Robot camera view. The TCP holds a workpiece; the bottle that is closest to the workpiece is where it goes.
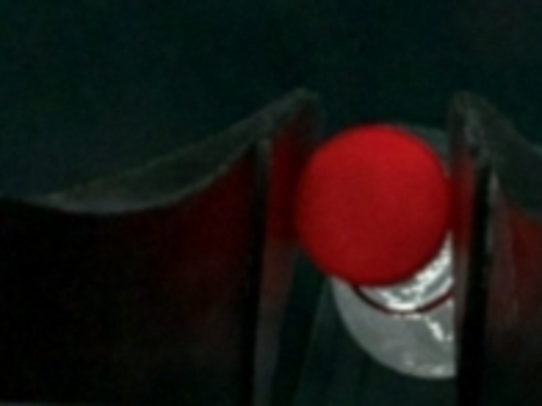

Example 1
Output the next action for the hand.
Swing the workpiece's rear end 6° to the left and 4° toward the top of the picture, pivoting on its leading end. Move the workpiece 3.5 mm to the right and 4.9 mm toward the bottom of the picture. Then guide it straight on.
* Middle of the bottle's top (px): (396, 236)
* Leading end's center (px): (378, 211)
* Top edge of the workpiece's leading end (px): (379, 138)
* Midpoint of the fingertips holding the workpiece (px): (384, 76)
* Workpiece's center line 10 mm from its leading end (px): (374, 205)

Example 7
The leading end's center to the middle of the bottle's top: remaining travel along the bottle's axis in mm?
Can't tell exactly when looking along the axis: about 0 to 6 mm. A side view would help.
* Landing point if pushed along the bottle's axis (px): (380, 214)
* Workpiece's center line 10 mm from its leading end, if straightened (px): (369, 201)
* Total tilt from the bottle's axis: 7°
